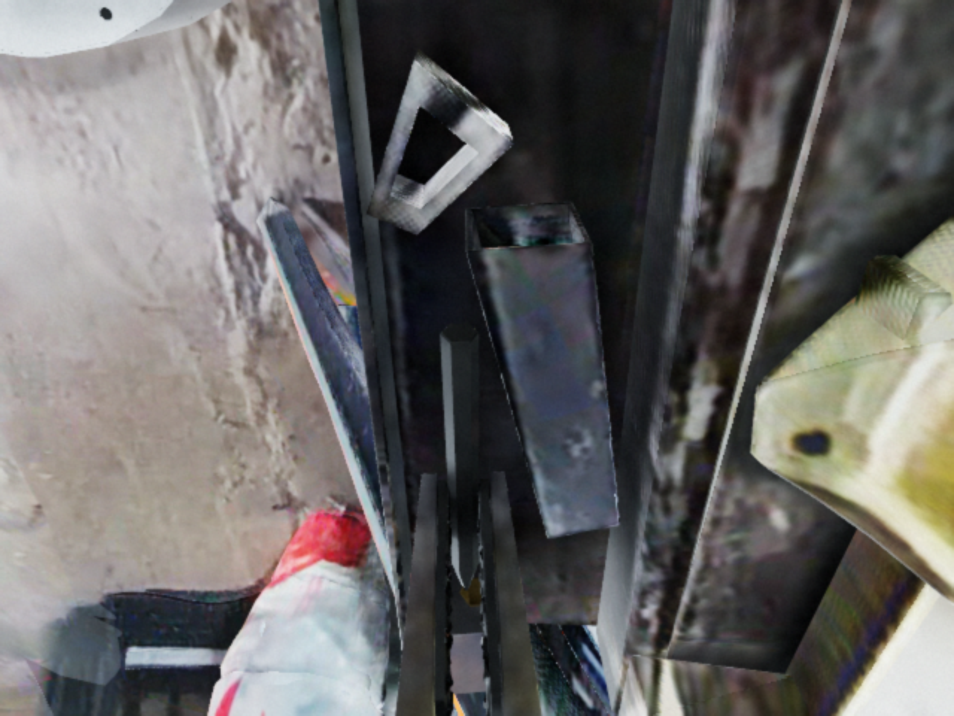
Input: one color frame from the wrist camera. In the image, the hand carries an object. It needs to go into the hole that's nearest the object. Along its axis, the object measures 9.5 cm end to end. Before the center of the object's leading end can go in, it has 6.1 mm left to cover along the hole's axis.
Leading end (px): [466, 589]
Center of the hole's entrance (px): [477, 591]
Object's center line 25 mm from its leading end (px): [464, 540]
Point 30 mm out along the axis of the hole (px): [478, 525]
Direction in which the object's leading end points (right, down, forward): [0.00, 0.78, 0.63]
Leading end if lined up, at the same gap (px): [477, 578]
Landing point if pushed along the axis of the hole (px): [466, 601]
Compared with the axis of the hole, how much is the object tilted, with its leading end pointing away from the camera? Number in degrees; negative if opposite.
5
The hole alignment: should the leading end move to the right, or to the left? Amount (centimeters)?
0.4 cm right
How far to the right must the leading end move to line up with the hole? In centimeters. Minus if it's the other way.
0.4
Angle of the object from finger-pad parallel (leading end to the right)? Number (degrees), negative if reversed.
0
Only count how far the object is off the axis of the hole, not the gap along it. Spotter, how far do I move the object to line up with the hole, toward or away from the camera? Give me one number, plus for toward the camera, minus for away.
-4 mm
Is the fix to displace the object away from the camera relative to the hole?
Yes
